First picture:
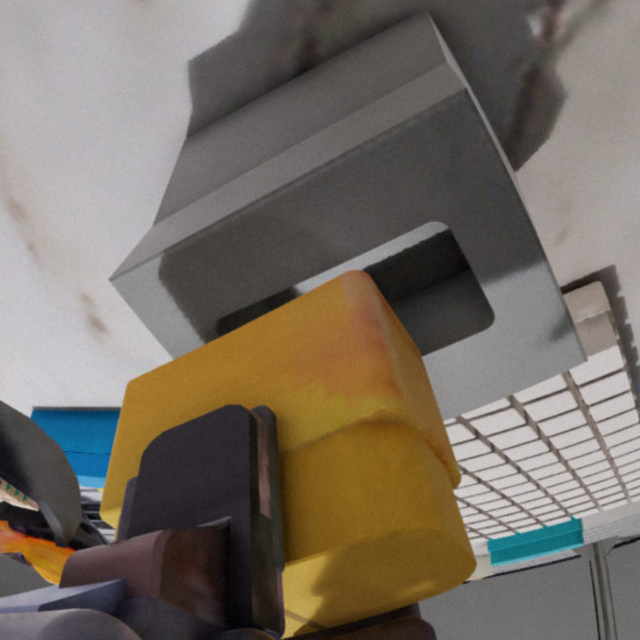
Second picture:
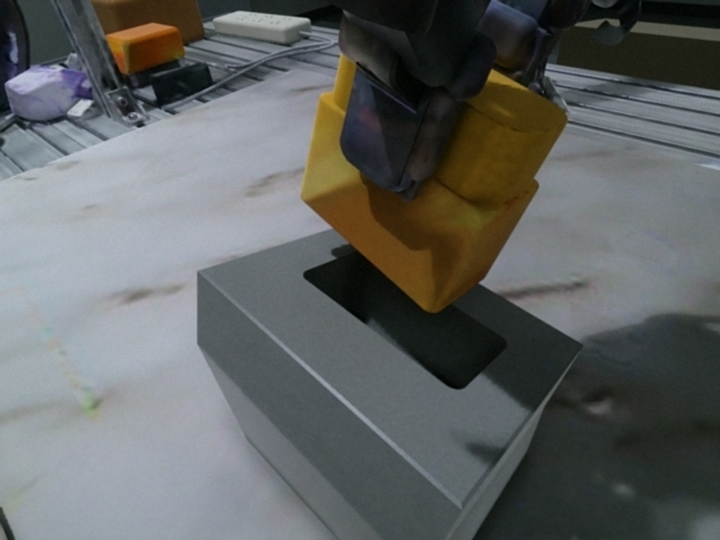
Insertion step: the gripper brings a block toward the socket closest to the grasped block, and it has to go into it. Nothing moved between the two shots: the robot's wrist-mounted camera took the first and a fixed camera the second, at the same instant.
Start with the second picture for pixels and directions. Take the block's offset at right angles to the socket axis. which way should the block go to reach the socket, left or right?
right
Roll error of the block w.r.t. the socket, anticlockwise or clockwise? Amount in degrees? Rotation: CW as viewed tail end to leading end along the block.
1° clockwise
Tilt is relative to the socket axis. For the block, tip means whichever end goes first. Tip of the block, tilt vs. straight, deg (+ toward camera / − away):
-11°
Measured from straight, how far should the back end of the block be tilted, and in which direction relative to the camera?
11°, away from the camera
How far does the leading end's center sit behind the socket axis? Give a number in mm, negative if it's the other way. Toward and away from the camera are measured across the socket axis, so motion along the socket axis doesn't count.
14.0
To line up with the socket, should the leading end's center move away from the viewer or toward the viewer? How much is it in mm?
14.0 mm toward
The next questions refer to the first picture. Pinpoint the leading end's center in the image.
[270, 376]
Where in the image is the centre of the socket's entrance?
[351, 326]
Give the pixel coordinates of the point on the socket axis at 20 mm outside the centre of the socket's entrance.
[345, 381]
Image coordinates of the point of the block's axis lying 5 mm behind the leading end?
[270, 392]
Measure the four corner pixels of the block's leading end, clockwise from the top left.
[119, 384], [361, 262], [425, 358], [202, 457]
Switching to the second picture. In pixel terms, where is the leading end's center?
[390, 234]
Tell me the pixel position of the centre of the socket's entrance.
[401, 307]
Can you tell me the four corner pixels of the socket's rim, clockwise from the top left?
[297, 273], [363, 248], [511, 342], [458, 394]
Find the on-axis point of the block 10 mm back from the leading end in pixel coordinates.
[399, 211]
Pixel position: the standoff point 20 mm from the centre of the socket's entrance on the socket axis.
[417, 257]
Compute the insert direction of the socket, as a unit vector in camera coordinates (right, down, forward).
[-0.20, 0.82, 0.53]
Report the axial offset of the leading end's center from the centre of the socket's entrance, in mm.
18.0
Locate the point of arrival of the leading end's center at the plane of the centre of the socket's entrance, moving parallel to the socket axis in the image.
[378, 277]
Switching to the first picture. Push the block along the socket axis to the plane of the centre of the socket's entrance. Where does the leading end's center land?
[283, 329]
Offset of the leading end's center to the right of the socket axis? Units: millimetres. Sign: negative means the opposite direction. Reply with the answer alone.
-16.8
